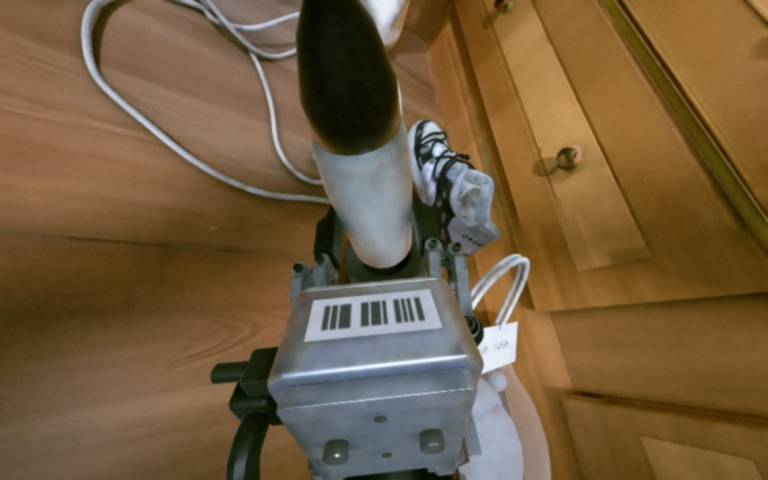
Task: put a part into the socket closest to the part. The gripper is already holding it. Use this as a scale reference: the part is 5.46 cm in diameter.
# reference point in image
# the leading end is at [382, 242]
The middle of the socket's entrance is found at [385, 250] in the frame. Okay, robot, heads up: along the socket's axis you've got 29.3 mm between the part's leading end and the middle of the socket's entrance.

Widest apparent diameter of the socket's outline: 53 px
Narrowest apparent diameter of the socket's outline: 47 px
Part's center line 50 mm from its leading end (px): [376, 213]
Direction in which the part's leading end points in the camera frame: [0.10, 0.46, 0.88]
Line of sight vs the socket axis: 26.7 degrees
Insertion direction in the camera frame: [0.10, 0.48, 0.87]
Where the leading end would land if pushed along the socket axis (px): [385, 255]
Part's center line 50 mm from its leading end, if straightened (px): [376, 212]
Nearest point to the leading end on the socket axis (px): [382, 237]

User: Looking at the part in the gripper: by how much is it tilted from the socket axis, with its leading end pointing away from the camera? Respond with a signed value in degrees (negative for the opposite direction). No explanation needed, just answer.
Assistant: 1.0

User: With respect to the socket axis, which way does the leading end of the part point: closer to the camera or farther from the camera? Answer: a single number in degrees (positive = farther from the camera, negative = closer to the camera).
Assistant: 1.0

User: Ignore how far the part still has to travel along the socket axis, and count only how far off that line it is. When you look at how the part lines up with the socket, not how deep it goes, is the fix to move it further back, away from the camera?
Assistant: Yes

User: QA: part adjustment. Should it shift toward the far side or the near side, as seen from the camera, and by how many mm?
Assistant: Far side, 6 mm
